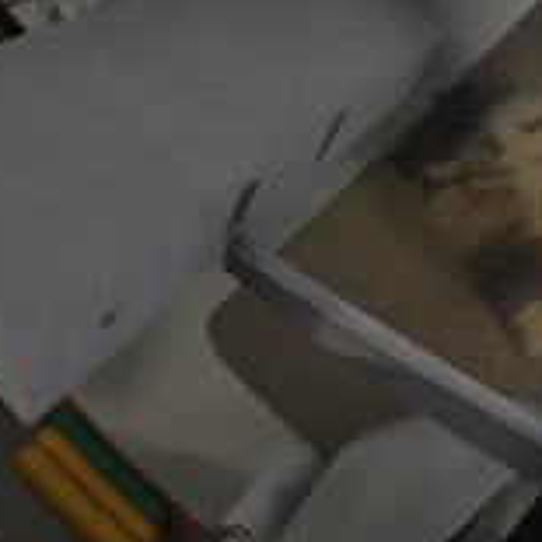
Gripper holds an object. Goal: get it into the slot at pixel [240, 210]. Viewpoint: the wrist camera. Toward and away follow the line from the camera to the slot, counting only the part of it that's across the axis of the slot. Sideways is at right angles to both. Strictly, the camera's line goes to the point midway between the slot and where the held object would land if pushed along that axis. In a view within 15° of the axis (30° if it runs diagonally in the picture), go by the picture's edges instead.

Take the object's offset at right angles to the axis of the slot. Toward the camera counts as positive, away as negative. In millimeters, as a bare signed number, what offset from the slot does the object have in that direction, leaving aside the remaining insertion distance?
-9
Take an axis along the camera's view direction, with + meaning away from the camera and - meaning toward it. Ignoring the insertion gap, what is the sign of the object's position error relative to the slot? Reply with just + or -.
+
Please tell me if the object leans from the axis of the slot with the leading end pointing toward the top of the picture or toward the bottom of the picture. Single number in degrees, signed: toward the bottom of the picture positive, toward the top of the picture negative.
2
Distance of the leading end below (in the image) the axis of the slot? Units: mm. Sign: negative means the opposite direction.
5
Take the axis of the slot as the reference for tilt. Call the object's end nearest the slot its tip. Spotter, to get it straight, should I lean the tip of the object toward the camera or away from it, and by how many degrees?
Toward the camera, 3°
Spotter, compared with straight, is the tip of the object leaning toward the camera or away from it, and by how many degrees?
Away from the camera, 3°
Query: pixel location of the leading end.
[230, 248]
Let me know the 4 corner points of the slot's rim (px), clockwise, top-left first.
[241, 189], [263, 172], [239, 228], [218, 246]
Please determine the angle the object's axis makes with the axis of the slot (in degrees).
4
